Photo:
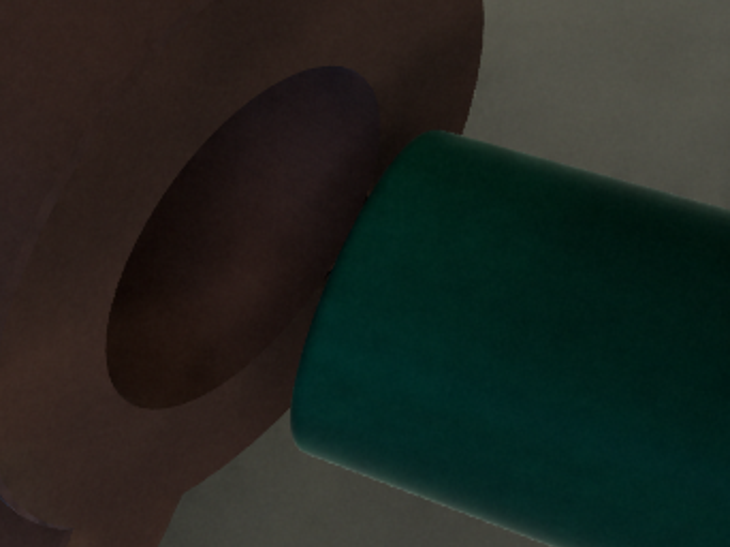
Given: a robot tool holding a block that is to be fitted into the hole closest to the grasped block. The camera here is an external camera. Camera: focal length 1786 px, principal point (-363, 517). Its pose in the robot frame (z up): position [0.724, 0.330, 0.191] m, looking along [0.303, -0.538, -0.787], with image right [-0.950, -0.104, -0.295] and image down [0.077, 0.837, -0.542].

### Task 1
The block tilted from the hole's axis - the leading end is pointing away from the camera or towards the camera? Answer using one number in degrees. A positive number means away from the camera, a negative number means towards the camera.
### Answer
-11
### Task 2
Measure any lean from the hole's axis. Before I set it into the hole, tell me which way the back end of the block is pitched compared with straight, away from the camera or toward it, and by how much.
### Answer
Away from the camera by 11°
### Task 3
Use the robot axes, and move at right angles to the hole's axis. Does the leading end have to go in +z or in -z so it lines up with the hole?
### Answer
+z
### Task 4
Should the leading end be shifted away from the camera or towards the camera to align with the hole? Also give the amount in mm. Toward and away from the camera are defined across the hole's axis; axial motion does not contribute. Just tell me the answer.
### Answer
Towards, 8.1 mm
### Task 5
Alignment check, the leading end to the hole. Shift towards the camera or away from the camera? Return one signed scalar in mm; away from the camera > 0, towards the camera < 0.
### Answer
-8.1
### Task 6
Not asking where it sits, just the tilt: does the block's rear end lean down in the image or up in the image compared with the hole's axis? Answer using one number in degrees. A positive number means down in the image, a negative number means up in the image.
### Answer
-12
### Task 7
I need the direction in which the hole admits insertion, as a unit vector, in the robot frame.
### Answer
[0.68, -0.73, 0.00]
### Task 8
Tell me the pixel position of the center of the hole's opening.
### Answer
(245, 246)
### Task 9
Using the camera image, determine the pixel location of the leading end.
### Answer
(362, 292)
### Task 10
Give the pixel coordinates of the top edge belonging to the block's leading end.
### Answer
(432, 129)
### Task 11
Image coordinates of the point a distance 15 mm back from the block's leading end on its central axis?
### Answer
(546, 352)
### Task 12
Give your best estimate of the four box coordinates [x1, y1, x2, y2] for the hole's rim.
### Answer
[106, 67, 379, 409]
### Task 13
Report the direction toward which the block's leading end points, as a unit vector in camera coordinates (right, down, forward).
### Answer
[-0.78, -0.38, 0.50]
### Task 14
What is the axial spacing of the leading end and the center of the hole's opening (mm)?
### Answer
7.2 mm
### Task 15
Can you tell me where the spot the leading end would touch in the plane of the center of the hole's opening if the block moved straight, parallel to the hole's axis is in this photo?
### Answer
(294, 251)
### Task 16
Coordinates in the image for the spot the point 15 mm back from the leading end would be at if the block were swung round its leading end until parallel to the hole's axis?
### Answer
(517, 384)
